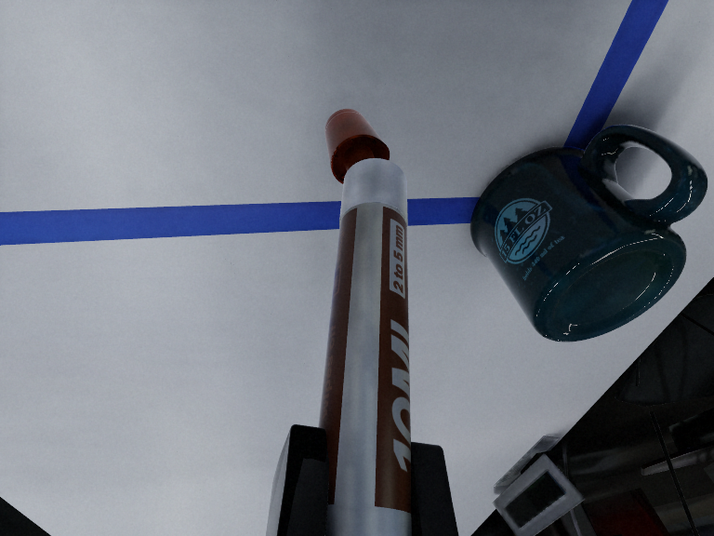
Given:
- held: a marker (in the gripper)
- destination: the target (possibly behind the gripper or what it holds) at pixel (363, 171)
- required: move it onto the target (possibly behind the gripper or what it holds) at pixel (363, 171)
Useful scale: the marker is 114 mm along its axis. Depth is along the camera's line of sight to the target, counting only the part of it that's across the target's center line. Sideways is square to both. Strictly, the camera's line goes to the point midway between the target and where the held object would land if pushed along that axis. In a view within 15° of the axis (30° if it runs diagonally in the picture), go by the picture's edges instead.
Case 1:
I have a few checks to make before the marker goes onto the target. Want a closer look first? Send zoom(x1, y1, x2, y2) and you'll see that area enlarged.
zoom(290, 120, 470, 300)
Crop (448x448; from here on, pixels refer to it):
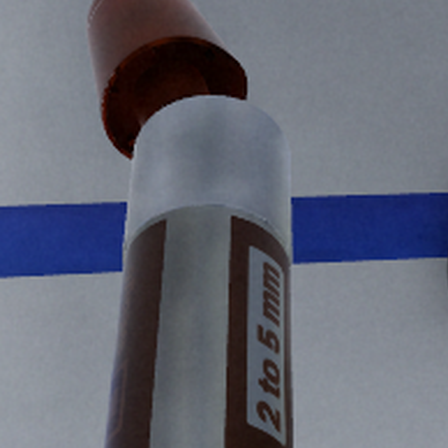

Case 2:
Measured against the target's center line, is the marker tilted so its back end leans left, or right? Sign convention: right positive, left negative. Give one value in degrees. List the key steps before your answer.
Leading end at (211, 156)
30 mm back along its center line: (202, 369)
If it were straight, that would be at (288, 330)
The difference has a component of 95.7 px left
At about 10.54 px/mm, that's 95.7 / 10.54 = 9.1 mm
Its back end leans asin(9.1 / 30) = 18° that way, so its leading end points right
Answer: -18

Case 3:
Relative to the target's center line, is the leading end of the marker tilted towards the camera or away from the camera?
Towards

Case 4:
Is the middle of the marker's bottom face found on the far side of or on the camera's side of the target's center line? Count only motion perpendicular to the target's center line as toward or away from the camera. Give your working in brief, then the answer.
Leading end at (211, 156), target at (182, 128)
Gap along the axis ≈ 9.6 mm
Pushed straight on, it lands at (192, 113)
Its miss has a component of 9.8 px towards the camera
Scale that way ≈ 7.09 px/mm
Offset = 9.8 / 7.09 = 1.4 mm
Answer: Camera's side

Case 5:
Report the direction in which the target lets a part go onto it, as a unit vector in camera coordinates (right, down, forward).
[-0.21, -0.68, 0.70]

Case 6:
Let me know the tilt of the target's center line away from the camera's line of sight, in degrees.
34

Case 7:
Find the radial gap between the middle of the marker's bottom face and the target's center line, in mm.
2.2

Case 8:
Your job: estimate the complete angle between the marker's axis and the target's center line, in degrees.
18
